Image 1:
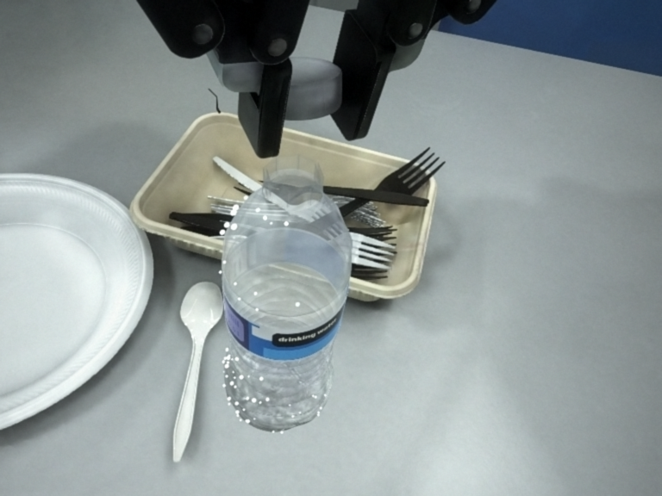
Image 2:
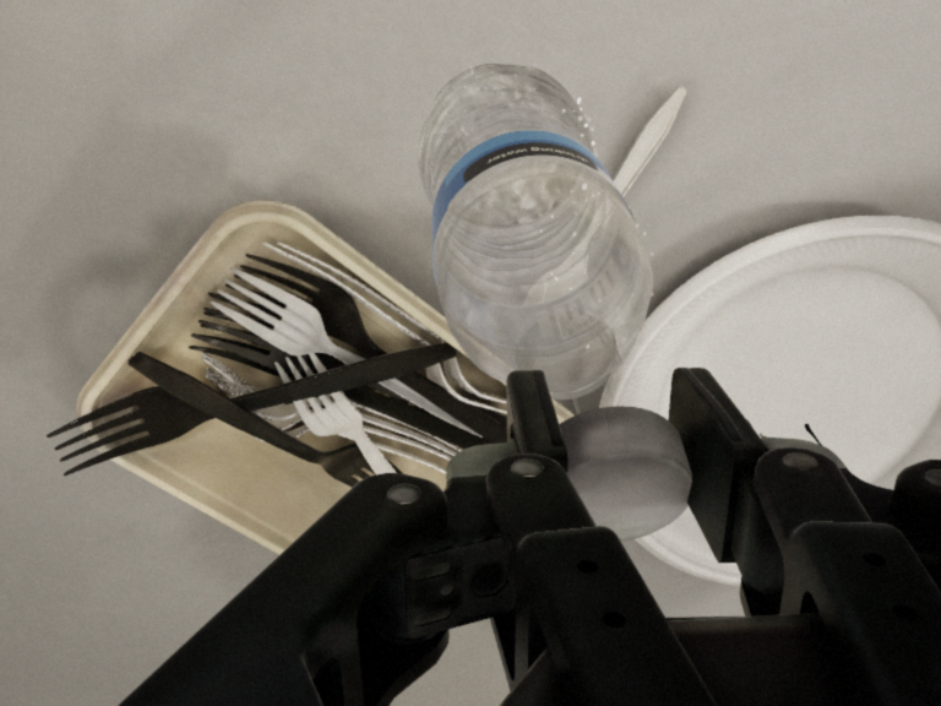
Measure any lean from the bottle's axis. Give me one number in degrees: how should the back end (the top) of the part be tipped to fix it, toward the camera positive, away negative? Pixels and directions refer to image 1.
+12.4°

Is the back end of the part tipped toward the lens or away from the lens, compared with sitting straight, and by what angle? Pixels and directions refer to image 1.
Away from the lens, 12.4°

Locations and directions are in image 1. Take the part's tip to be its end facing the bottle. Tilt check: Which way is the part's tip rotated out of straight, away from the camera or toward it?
The tip is rotated 12.4° toward the camera.

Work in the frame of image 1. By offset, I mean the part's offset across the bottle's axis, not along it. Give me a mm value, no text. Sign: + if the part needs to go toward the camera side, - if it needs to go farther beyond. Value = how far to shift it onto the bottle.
-2.6

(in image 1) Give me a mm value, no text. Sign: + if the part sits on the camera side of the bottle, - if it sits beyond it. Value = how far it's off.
2.6

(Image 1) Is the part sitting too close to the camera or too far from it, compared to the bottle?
Too close

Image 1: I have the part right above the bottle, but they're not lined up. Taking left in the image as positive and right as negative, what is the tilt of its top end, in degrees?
6.3°
